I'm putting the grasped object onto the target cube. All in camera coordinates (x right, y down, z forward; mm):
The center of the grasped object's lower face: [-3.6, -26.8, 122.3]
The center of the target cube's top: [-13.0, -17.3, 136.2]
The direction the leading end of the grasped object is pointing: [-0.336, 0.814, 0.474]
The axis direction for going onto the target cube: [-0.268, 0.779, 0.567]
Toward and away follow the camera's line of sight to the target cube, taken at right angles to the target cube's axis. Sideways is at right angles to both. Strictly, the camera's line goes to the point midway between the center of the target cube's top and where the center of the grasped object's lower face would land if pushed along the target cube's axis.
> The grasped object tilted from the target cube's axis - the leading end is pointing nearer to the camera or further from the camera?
nearer

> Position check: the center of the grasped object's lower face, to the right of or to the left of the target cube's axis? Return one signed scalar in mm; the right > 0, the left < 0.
5

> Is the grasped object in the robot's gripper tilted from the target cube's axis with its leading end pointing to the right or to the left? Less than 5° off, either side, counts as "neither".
neither

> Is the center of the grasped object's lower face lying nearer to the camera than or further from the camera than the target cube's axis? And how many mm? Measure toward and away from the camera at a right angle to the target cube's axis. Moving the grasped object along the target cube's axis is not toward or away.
nearer, 5 mm
